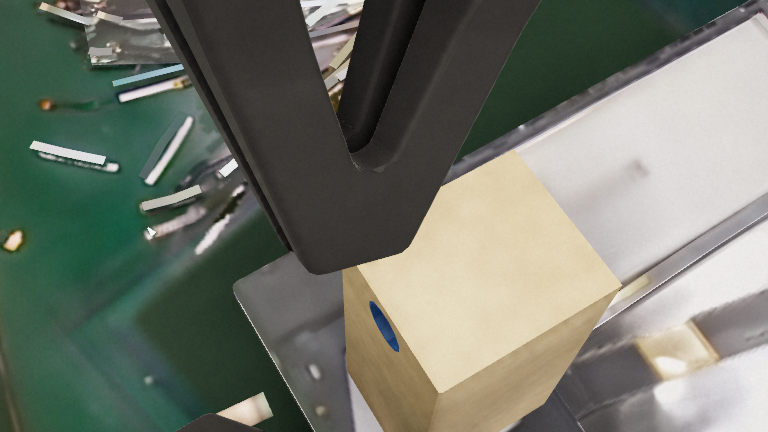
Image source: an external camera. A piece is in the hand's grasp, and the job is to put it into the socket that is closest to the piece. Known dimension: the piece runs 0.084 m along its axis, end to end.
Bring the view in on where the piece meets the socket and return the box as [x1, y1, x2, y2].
[210, 180, 460, 430]
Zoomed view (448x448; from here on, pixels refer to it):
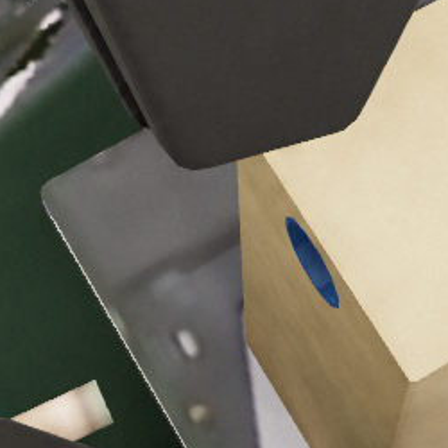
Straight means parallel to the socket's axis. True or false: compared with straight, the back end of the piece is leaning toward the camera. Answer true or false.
false
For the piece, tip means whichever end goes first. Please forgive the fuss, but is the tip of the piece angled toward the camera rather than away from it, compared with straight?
Yes
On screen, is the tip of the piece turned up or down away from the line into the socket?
down
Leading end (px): (104, 401)
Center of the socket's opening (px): (311, 262)
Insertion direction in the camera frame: [0.86, -0.45, 0.26]
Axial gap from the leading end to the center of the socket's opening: 25.9 mm
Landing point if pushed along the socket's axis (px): (318, 280)
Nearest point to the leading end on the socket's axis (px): (95, 383)
